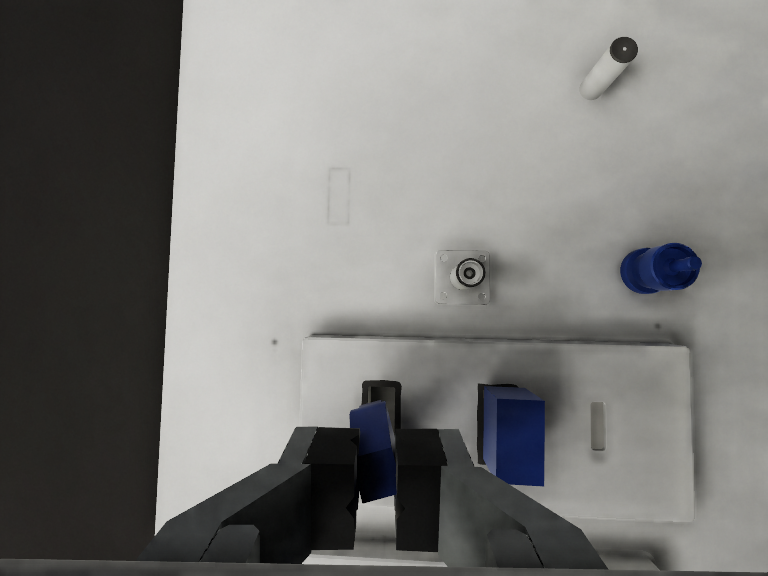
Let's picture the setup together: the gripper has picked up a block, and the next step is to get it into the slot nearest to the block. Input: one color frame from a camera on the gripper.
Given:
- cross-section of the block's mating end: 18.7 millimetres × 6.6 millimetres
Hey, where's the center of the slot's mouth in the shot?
(380, 420)
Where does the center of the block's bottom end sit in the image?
(378, 434)
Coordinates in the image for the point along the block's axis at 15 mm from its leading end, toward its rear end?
(377, 454)
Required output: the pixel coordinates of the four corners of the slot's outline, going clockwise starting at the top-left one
(367, 386), (395, 387), (394, 455), (366, 454)
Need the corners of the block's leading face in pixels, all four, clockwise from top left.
(359, 405), (381, 399), (397, 463), (375, 470)
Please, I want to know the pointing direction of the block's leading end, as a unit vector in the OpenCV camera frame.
[0.00, 0.07, 1.00]
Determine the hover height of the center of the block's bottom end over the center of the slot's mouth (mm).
6.7
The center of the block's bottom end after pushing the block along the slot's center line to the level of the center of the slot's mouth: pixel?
(380, 427)
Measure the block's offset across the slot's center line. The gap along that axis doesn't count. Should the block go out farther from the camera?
No
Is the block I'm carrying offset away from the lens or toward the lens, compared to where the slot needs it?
It's offset away from the lens.
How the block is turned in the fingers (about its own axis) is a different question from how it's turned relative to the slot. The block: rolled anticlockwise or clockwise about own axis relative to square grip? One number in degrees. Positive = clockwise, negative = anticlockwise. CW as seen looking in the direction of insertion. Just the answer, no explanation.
-16
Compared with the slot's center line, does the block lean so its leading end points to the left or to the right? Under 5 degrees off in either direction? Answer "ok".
ok
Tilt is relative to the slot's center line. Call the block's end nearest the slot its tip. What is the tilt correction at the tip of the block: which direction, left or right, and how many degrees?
Right, 3°
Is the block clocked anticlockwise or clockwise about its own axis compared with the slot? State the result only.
anticlockwise
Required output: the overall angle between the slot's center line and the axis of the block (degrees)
4
